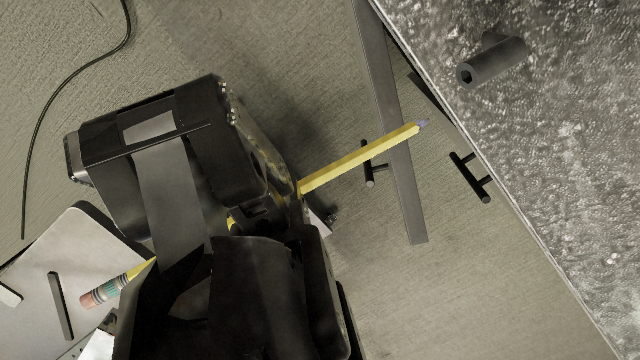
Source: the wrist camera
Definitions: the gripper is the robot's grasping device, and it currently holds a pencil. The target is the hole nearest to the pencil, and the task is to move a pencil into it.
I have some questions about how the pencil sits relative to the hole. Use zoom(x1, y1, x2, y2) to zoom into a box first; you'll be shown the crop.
zoom(360, 30, 500, 170)
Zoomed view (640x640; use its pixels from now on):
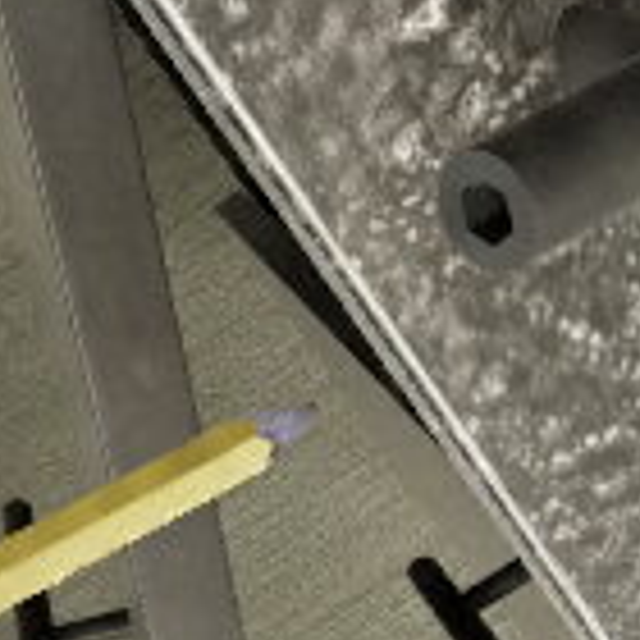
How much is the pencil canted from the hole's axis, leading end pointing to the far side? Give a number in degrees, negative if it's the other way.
5
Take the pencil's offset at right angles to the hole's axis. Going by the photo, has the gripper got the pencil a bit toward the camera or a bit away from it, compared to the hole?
A bit away from the camera, 3.6 mm.
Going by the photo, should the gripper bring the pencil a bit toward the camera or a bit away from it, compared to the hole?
A bit toward the camera, 3.6 mm.
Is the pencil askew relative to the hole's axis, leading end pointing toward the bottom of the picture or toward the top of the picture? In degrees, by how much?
1° down
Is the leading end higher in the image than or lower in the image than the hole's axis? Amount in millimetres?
10.9 mm lower
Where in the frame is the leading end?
[314, 409]
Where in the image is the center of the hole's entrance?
[486, 213]
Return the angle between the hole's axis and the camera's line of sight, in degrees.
52
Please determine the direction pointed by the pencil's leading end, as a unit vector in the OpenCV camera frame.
[0.85, -0.45, 0.28]
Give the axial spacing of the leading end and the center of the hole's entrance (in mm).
31.0
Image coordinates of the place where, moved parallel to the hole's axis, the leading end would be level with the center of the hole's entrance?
[509, 299]
